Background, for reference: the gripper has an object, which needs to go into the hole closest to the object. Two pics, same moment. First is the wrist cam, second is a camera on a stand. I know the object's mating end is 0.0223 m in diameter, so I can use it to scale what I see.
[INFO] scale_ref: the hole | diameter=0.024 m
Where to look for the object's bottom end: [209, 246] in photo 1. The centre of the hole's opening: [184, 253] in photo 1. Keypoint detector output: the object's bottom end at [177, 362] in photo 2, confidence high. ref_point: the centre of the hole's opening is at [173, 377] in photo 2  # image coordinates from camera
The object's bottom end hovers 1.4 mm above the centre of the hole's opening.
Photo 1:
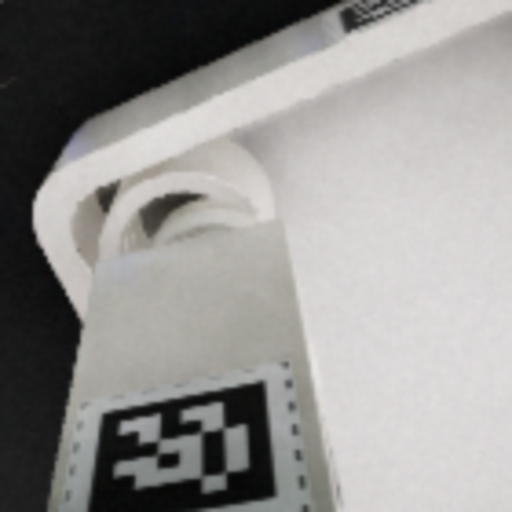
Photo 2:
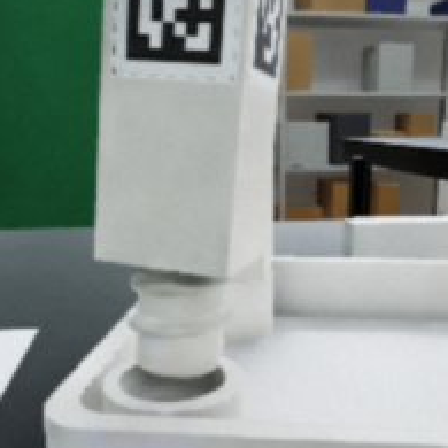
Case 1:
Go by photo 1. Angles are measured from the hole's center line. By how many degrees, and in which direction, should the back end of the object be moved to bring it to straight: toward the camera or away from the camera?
3°, toward the camera
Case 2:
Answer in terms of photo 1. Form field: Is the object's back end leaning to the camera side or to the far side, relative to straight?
The back end leans 3° to the far side.
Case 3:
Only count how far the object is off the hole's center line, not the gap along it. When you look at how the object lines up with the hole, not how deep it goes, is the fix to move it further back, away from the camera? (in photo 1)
Yes
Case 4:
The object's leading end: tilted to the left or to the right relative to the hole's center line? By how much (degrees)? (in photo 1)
5° left
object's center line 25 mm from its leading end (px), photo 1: [210, 317]
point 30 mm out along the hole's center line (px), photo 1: [168, 329]
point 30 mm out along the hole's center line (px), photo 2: [168, 250]
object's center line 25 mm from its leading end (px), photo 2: [184, 260]
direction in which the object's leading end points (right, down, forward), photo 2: [-0.09, 0.98, 0.20]
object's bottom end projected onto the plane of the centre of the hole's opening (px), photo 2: [178, 368]
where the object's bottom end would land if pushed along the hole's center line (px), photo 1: [209, 243]
